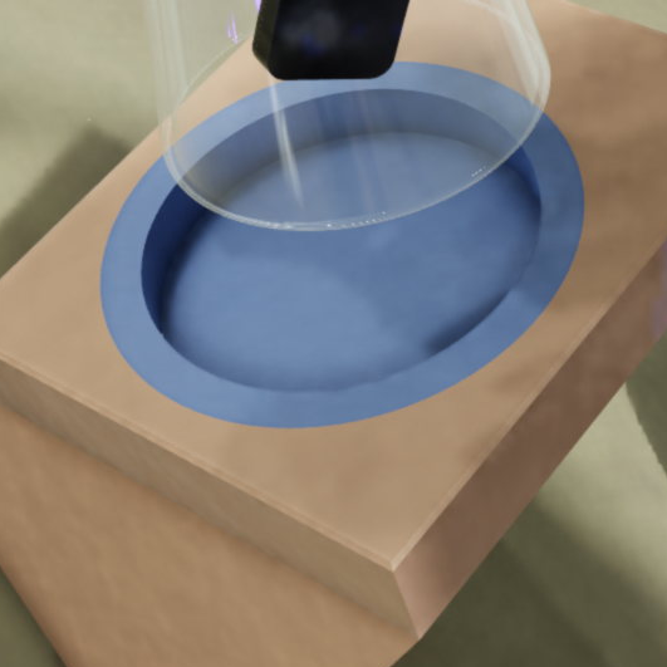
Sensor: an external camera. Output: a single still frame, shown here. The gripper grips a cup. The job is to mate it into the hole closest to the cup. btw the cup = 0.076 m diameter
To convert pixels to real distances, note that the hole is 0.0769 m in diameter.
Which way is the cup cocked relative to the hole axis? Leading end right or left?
Left
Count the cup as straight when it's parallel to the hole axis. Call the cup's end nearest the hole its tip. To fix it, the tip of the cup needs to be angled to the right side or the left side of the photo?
It needs to be angled to the right side.
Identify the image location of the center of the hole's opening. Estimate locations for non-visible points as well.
[338, 230]
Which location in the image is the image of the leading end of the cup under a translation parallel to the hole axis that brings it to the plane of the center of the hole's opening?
[364, 133]
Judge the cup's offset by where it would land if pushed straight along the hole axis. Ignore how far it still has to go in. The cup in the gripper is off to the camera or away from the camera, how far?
Away from the camera, 23.5 mm.
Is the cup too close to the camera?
No.
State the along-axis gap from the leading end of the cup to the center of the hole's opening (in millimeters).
8.2 mm
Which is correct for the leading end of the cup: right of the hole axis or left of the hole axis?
Right
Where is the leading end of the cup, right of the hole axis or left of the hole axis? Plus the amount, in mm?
Right, 10.6 mm
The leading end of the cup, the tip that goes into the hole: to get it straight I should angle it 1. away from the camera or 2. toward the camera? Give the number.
1
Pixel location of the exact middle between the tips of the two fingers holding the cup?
[229, 21]
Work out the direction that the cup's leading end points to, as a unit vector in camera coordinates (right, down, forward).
[0.17, 0.71, 0.69]
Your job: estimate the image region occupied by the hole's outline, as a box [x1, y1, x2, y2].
[141, 89, 540, 391]
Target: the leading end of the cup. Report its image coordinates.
[355, 102]
